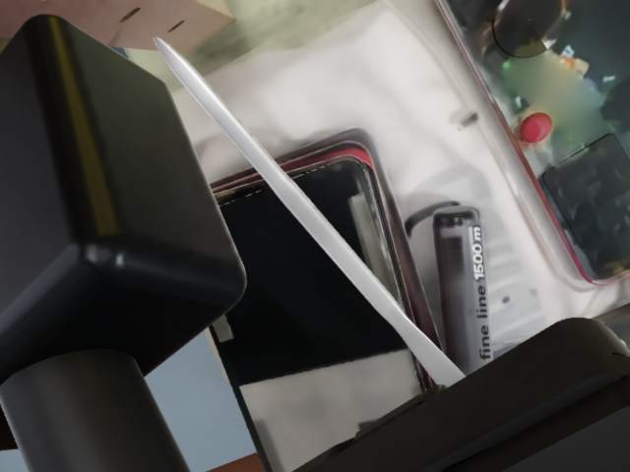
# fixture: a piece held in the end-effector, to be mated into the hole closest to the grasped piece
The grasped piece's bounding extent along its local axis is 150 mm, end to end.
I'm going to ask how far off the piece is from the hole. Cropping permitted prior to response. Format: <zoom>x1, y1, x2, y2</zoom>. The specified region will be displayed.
<zoom>70, 0, 230, 160</zoom>
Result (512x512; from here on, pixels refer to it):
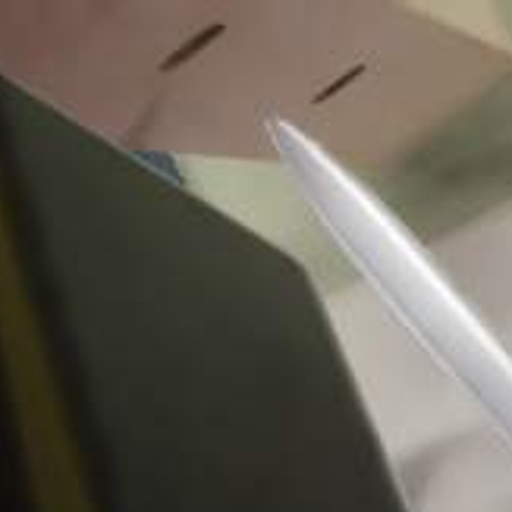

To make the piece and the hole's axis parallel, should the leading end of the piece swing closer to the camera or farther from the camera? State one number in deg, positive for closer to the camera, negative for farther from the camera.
2

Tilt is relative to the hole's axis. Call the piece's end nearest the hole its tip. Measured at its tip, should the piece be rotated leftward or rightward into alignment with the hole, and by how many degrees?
Rightward, 7°

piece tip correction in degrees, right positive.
7

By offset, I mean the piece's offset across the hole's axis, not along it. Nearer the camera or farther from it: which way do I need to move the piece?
Farther from it.

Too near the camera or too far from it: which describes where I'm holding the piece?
Too near the camera.

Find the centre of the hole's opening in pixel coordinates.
(191, 48)

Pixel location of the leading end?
(267, 115)

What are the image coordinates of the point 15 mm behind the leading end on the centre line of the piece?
(397, 265)

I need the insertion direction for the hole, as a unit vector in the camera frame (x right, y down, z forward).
[-0.53, -0.81, -0.24]

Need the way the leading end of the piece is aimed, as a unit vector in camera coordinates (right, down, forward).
[-0.64, -0.74, -0.21]

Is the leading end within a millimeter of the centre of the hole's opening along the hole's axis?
No

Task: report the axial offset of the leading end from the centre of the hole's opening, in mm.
7.9

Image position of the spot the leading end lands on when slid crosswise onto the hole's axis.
(250, 136)

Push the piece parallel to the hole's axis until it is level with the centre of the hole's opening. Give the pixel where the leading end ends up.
(207, 25)

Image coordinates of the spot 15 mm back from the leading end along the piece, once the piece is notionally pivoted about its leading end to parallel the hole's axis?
(378, 280)
